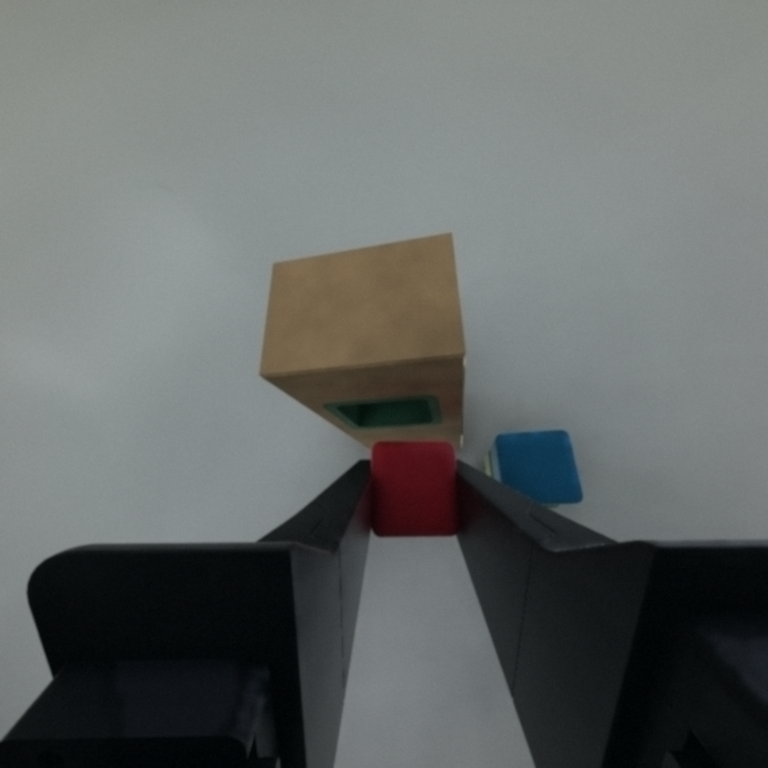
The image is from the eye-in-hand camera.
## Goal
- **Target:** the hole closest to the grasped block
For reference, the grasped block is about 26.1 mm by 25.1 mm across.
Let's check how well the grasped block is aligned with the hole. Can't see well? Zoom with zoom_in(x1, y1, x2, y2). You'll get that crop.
zoom_in(280, 330, 540, 590)
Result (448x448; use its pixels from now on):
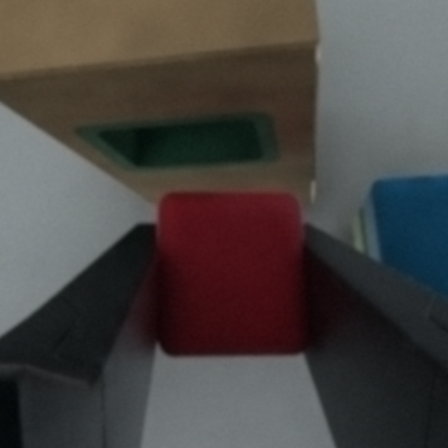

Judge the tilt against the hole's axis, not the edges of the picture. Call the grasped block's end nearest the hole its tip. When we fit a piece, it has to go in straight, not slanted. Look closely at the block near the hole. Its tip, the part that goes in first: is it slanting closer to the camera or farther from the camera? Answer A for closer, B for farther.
A

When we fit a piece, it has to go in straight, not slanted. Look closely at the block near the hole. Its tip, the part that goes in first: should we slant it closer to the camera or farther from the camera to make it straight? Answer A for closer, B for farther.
B

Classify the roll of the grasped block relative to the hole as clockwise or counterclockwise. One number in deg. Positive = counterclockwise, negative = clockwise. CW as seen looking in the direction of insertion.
-15.6

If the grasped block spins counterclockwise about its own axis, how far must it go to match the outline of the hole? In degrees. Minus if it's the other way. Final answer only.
15.6

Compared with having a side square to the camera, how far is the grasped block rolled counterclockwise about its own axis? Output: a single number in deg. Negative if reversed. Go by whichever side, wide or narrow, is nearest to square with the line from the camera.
-7.9

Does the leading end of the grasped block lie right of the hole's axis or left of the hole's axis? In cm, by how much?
0.65 cm right

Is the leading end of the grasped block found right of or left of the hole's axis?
Right

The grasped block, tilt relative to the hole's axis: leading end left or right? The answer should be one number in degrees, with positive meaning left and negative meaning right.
-1.0
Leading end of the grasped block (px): (222, 197)
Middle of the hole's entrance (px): (186, 147)
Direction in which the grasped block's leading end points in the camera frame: [0.00, -0.96, 0.27]
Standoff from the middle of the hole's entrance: 1.01 cm
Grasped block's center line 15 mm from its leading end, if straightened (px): (225, 279)
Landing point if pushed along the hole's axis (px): (219, 146)
